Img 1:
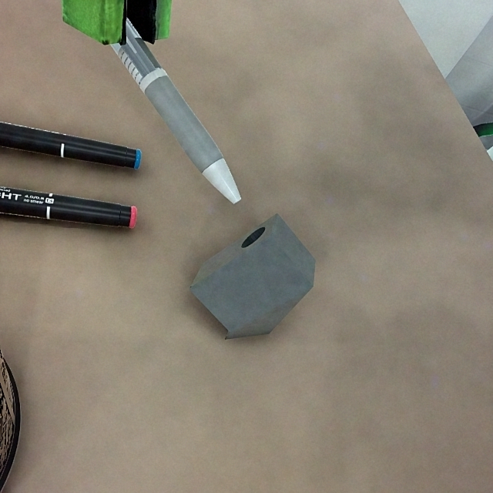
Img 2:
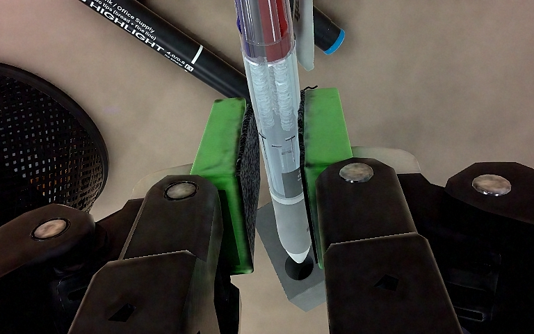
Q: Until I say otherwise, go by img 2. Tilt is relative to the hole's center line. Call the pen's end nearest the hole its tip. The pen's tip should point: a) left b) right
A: b
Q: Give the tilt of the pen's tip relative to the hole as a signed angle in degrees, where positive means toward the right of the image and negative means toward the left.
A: -13°
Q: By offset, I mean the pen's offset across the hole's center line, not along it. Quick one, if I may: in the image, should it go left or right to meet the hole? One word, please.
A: left
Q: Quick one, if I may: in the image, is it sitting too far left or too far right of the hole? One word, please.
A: right
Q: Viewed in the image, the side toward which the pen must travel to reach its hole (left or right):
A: Left
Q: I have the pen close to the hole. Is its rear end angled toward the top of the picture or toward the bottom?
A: Top
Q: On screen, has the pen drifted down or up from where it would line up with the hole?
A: Down
